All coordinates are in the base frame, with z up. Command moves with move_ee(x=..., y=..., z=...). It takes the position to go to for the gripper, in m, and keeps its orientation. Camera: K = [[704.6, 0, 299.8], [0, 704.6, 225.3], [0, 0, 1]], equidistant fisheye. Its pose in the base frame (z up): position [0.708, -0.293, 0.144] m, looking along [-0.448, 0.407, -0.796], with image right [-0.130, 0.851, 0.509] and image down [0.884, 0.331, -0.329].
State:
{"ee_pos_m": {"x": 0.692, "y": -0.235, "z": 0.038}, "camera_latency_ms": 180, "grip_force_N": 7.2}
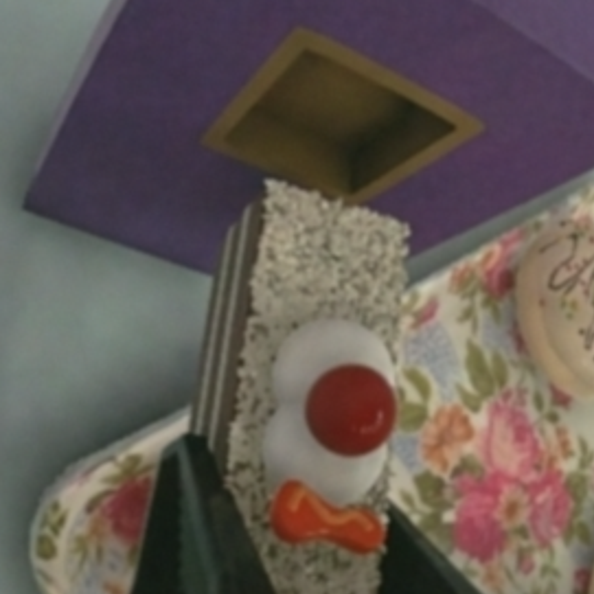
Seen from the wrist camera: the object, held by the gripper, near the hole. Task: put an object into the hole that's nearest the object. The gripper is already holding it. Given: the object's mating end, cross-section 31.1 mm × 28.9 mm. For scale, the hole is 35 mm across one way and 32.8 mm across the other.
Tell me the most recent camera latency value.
180 ms
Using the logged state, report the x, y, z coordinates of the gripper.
{"x": 0.692, "y": -0.235, "z": 0.038}
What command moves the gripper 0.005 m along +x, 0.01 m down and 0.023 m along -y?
move_ee(x=0.697, y=-0.258, z=0.028)
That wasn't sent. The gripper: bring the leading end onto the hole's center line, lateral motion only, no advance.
move_ee(x=0.692, y=-0.240, z=0.051)
